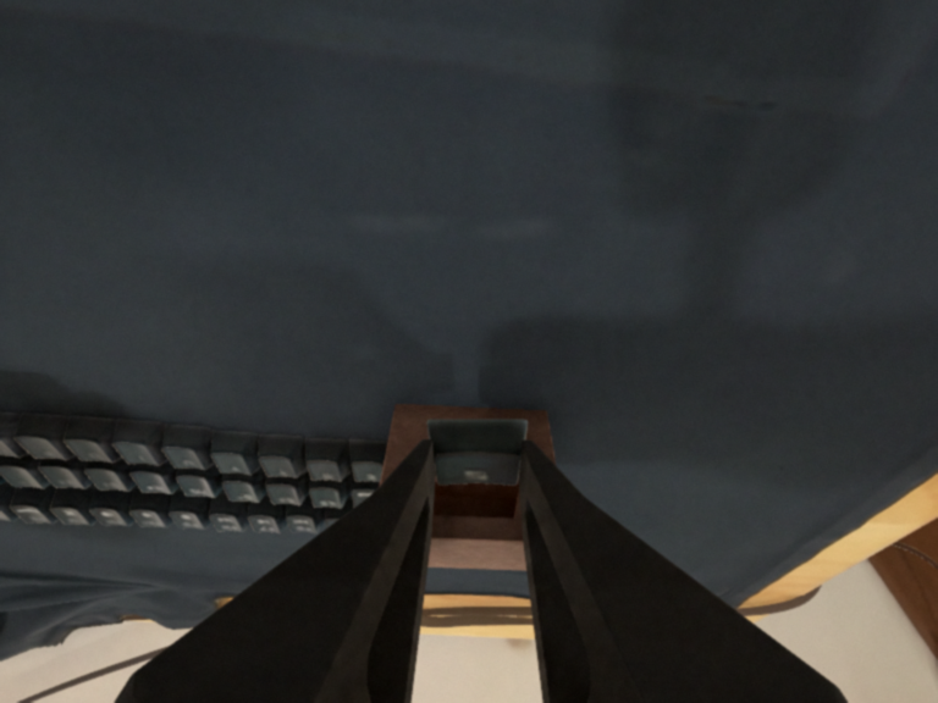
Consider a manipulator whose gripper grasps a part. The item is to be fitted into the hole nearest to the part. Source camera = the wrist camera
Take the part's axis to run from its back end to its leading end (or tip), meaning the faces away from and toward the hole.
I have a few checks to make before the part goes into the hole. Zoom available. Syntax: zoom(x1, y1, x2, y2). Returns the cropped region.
zoom(400, 360, 590, 550)
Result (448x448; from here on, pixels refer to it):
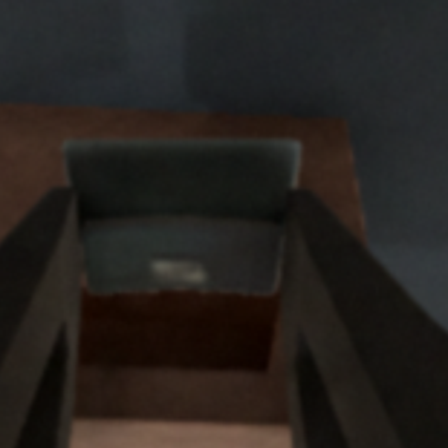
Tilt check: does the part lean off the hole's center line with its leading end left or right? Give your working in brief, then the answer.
Leading end at (181, 265)
10 mm back along its center line: (181, 212)
If it were straight, that would be at (187, 217)
The difference has a component of 6.4 px left
At about 8.61 px/mm, that's 6.4 / 8.61 = 0.7 mm
Its back end leans asin(0.7 / 10) = 4° that way, so its leading end points right
So: Right
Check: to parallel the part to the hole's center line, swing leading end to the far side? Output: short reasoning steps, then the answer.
If it were straight, the part would be seen about 33° from end-on
It's seen about 36° from end-on
Its back end leans 36 - 33 = 3° to the far side, so its leading end points to the near side
So: Yes
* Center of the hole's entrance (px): (174, 323)
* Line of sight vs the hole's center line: 30°
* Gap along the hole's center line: 13.0 mm
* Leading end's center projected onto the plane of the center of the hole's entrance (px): (174, 319)
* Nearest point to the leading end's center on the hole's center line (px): (181, 268)
